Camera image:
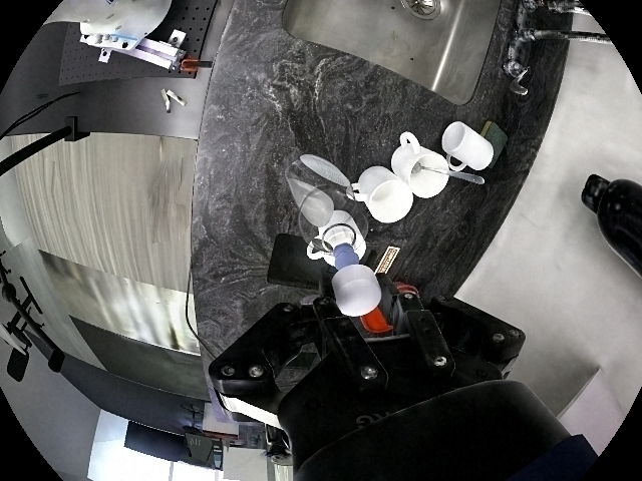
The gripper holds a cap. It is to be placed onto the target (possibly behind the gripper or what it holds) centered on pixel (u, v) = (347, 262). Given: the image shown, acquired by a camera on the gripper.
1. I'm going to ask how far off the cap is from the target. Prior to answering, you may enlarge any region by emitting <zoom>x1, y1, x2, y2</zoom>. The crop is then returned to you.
<zoom>290, 210, 400, 320</zoom>
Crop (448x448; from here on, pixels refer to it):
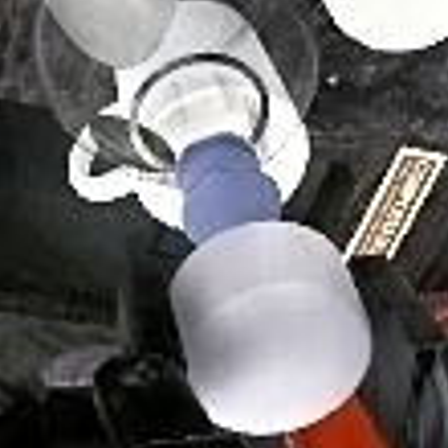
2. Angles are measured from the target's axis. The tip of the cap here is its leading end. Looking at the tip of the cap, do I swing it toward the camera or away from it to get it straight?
Toward
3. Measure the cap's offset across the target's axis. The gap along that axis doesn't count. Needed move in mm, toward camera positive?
-4.0 mm
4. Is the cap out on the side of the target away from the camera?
No
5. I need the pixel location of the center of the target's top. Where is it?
(232, 212)
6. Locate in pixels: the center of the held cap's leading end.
(258, 299)
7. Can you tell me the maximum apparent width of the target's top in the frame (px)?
105
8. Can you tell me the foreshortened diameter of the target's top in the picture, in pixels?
80
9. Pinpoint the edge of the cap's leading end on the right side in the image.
(347, 269)
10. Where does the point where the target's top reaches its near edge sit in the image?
(219, 172)
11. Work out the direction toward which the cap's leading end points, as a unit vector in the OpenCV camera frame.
[-0.08, -0.46, 0.89]
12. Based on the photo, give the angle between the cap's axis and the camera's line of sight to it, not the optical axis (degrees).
39.2
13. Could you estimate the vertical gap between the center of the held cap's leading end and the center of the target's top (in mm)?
28.0
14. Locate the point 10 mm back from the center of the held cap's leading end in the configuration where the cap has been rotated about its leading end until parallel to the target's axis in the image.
(272, 341)
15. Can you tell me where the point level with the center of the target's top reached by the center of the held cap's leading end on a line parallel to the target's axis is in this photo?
(226, 198)
